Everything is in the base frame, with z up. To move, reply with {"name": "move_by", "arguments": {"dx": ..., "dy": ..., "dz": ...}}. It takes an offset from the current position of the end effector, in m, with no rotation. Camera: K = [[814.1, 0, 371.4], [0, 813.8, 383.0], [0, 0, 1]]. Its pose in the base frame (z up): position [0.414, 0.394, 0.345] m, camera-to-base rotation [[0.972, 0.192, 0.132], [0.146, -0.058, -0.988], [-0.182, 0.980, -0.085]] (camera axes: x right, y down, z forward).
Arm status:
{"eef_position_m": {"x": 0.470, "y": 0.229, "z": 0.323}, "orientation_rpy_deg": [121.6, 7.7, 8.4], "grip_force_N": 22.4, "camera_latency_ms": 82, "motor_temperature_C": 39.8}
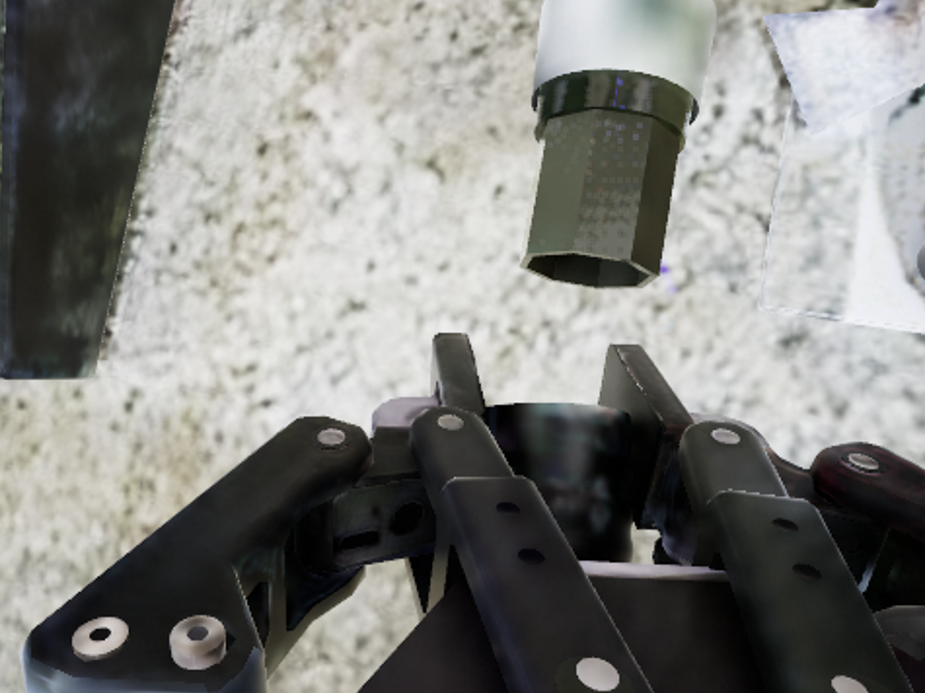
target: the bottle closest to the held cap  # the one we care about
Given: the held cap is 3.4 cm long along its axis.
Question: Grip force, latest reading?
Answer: 22.4 N

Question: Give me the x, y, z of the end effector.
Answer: {"x": 0.470, "y": 0.229, "z": 0.323}
